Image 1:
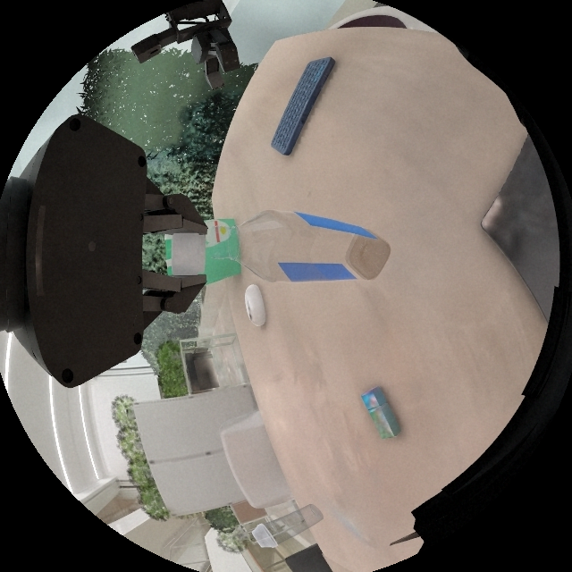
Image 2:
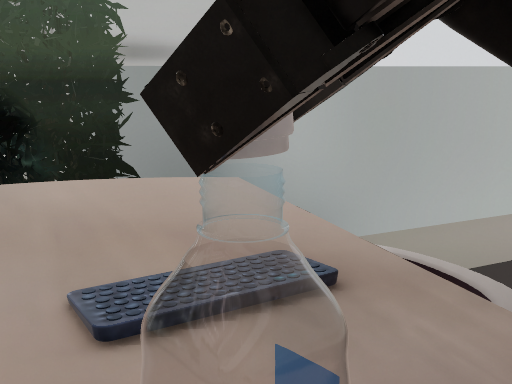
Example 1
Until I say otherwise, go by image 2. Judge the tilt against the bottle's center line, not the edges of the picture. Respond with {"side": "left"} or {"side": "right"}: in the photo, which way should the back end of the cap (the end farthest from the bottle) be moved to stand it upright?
{"side": "right"}
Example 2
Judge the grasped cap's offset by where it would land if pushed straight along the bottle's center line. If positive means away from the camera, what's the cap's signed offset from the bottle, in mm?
-9.5 mm
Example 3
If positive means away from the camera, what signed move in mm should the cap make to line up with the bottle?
+9.5 mm
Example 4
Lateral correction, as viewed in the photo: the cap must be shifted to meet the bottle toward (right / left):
Right
